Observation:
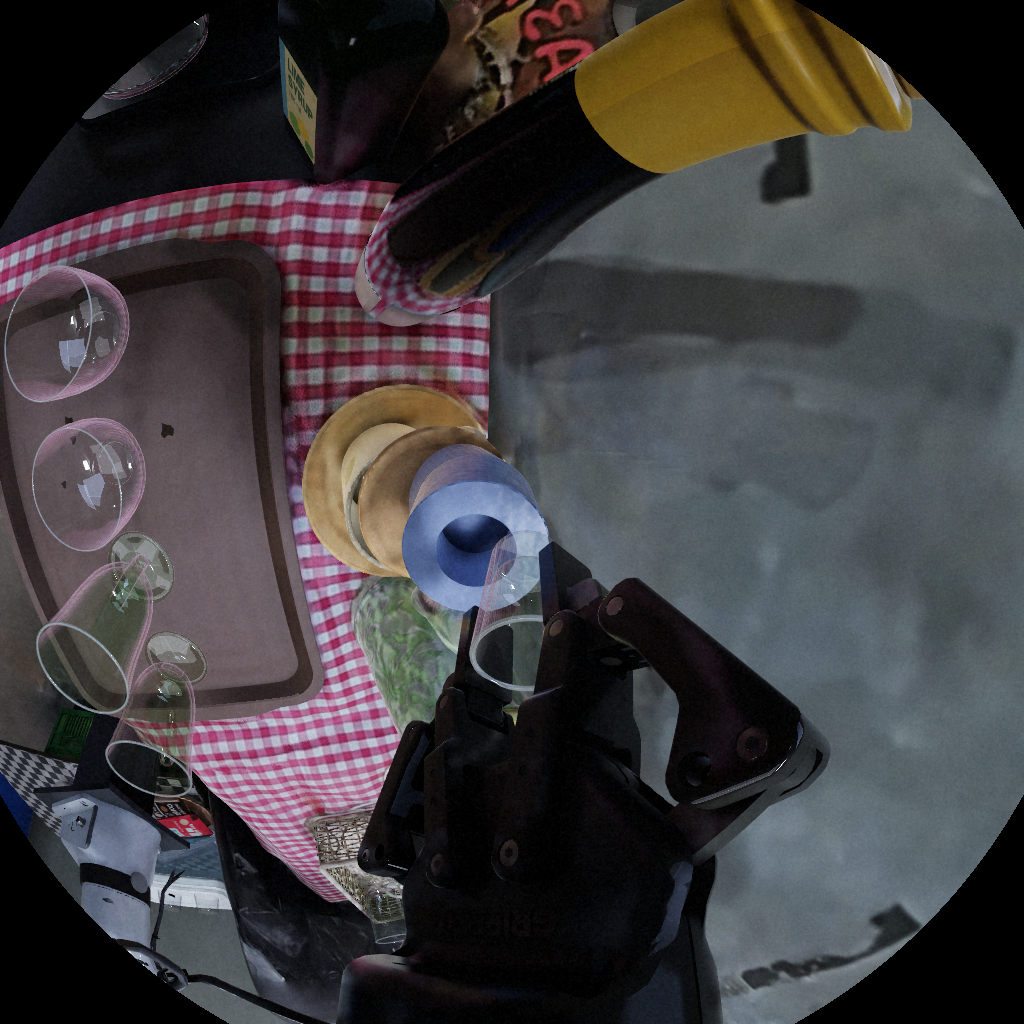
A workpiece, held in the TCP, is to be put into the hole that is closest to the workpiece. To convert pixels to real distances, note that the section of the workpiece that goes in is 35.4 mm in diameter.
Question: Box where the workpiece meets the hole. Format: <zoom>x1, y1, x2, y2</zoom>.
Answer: <zoom>350, 380, 680, 710</zoom>
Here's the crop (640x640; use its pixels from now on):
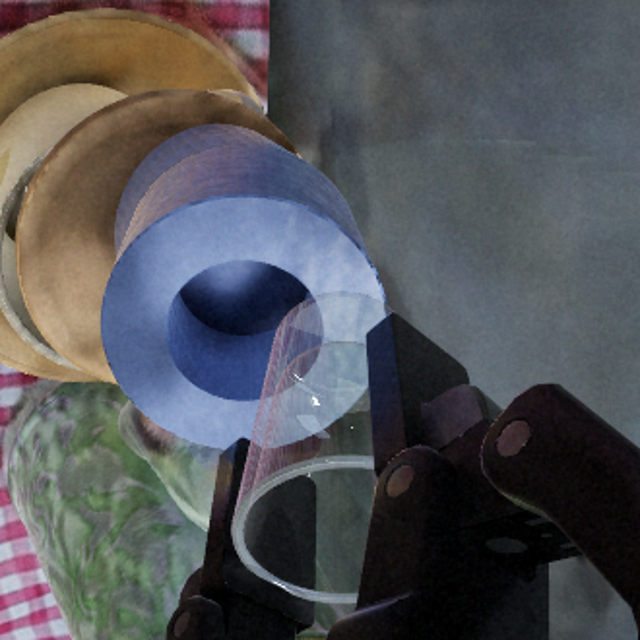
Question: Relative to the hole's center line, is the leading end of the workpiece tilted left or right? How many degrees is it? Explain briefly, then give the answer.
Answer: Leading end at (341, 344)
50 mm back along its center line: (345, 513)
If it were straight, that would be at (376, 482)
The difference has a component of 34.0 px left
At about 5.83 px/mm, that's 34.0 / 5.83 = 5.8 mm
Its tail end leans asin(5.8 / 50) = 7° that way, so its leading end points right
Final answer: 7° right
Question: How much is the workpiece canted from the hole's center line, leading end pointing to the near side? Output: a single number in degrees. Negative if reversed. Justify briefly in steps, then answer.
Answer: If it were straight, the workpiece would be seen about 29° from end-on
It's seen about 36° from end-on
Its tail end leans 36 - 29 = 7° to the far side, so its leading end points to the near side
Final answer: 7
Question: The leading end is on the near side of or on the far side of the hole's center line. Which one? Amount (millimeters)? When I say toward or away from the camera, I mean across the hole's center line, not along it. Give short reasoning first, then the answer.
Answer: Leading end at (341, 344), hole at (244, 333)
Gap along the axis ≈ 5.2 mm
Pushed straight in, it lands at (338, 334)
Its miss has a component of 12.8 px to the far side
Scale that way ≈ 3.88 px/mm
Offset = 12.8 / 3.88 = 3.3 mm
Final answer: 3.3 mm to the far side
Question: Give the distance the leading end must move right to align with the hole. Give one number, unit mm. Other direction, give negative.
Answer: -21.4
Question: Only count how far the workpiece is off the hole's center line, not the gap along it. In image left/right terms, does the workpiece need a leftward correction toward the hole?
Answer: Yes
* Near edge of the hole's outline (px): (232, 260)
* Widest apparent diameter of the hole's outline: 158 px
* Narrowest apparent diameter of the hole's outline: 140 px
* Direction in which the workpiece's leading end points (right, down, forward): [0.01, -0.50, 0.87]
